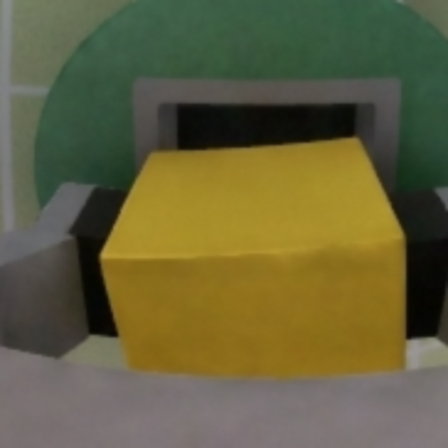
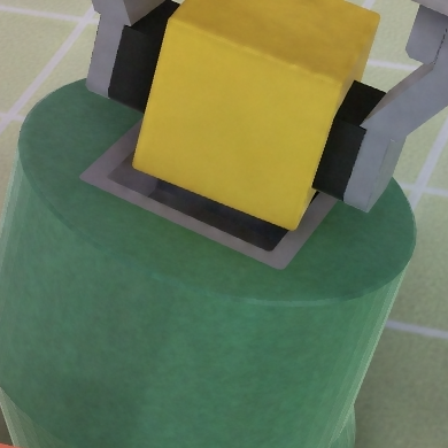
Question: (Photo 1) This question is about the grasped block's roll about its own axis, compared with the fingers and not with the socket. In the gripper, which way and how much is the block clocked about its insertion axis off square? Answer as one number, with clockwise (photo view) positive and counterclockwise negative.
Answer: -6°
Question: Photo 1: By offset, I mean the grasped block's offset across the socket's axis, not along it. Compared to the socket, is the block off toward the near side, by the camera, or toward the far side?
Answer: Toward the far side, 6.4 mm.
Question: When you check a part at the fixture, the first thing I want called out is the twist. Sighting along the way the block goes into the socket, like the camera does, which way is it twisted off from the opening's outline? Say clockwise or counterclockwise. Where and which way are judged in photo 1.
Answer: counterclockwise
